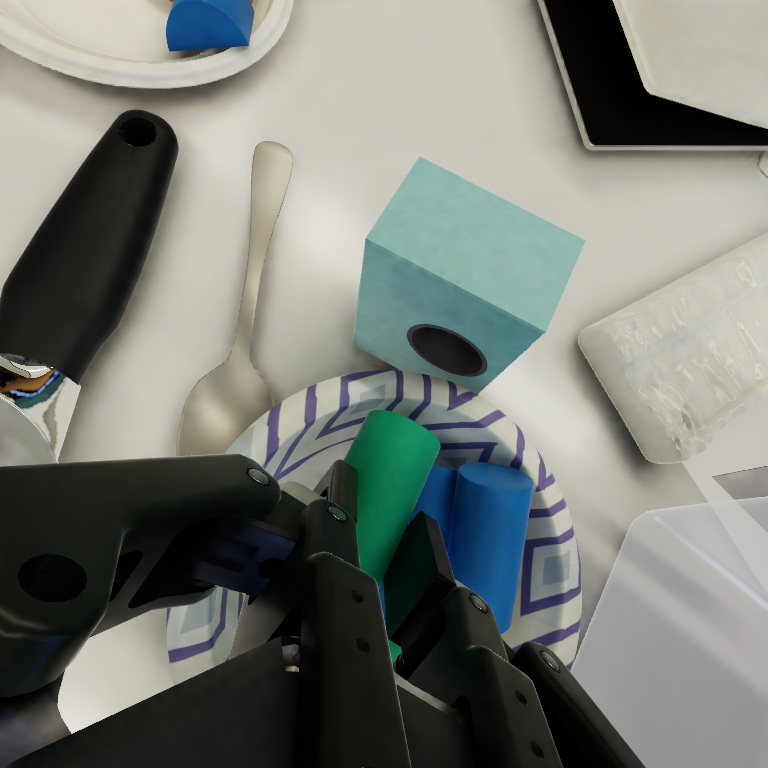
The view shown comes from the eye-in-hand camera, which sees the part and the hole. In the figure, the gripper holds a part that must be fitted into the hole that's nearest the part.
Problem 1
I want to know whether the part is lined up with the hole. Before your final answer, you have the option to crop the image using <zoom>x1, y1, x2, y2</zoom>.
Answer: <zoom>290, 310, 570, 590</zoom>
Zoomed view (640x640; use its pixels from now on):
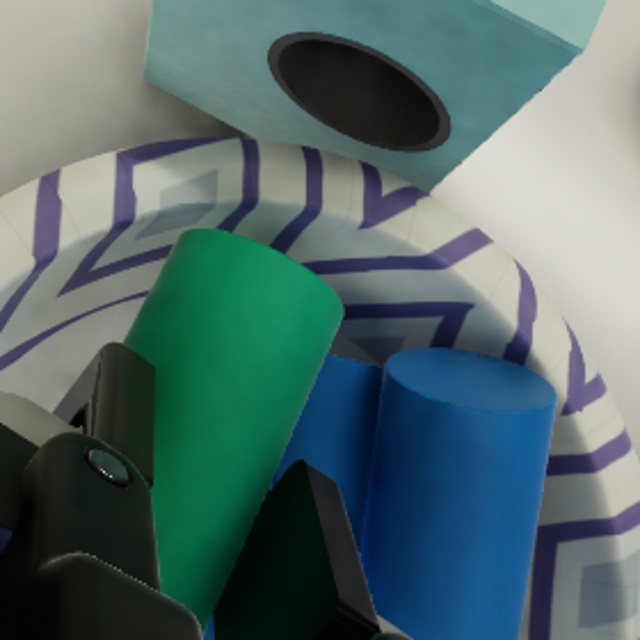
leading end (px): (260, 275)
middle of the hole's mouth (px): (356, 95)
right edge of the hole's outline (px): (436, 135)
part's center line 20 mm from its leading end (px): (204, 391)
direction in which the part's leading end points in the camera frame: [0.43, -0.82, 0.39]
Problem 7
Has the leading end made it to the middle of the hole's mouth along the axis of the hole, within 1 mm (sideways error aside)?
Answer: no
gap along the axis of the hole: 35 mm
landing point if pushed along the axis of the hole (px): (354, 94)
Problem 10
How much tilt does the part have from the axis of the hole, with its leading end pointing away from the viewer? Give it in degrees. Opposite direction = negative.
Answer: 3.3
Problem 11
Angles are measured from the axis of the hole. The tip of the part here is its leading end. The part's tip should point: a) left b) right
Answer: b
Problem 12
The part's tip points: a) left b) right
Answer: a
